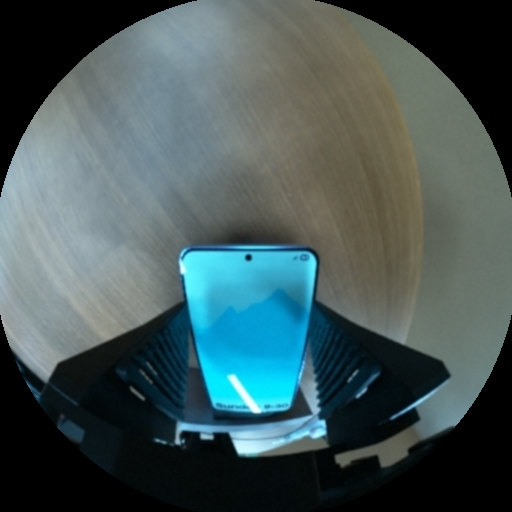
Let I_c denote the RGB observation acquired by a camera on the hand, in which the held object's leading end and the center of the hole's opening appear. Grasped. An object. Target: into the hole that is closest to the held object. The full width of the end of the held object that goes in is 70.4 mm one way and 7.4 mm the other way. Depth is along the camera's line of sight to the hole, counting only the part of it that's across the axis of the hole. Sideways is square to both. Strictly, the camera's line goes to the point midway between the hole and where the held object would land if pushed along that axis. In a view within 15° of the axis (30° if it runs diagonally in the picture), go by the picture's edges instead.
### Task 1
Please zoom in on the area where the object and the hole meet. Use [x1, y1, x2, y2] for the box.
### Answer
[160, 180, 470, 490]
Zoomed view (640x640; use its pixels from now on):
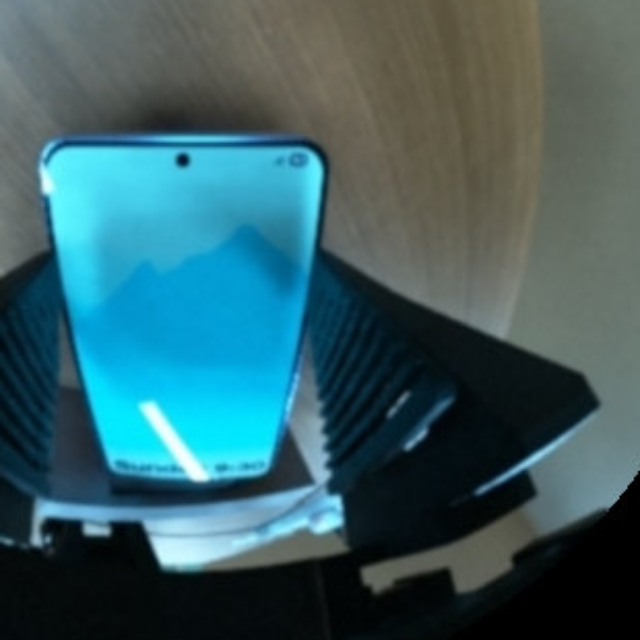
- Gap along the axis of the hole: 13.7 mm
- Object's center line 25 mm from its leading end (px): (188, 446)
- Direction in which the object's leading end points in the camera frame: [-0.01, 0.97, 0.23]
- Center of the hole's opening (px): (185, 485)
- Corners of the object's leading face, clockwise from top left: (118, 463), (259, 464), (261, 476), (116, 475)
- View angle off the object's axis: 28°
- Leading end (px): (188, 473)
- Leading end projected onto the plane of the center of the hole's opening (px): (176, 483)

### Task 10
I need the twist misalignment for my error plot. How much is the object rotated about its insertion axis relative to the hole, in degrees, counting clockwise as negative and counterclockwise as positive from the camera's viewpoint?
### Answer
-15°

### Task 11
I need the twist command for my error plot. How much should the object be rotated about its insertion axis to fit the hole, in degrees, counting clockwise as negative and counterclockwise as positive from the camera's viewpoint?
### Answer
15°
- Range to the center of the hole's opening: 19.7 cm
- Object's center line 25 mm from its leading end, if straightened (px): (216, 450)
